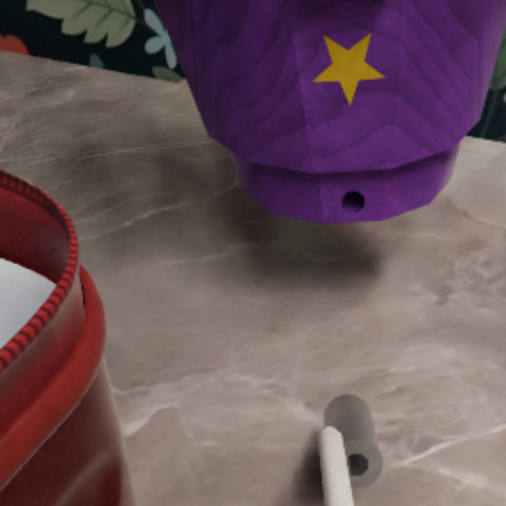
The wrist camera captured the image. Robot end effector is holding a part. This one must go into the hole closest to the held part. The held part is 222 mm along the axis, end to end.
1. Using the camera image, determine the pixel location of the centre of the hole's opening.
(356, 464)
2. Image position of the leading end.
(328, 429)
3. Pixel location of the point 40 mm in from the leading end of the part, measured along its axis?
(336, 484)
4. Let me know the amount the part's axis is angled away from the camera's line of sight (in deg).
18°
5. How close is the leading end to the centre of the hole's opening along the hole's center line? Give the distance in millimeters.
3 mm
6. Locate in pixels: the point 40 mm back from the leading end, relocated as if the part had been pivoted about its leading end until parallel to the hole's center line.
(337, 495)
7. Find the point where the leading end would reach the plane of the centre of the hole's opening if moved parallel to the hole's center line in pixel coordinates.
(328, 424)
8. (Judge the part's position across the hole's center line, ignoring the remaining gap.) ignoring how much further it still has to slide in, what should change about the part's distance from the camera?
make it farther
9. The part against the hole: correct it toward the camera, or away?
away
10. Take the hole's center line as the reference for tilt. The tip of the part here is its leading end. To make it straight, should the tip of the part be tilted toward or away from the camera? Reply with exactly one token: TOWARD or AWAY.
TOWARD
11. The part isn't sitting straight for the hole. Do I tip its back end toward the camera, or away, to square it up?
Away
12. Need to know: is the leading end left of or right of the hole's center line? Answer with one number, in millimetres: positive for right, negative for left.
-6
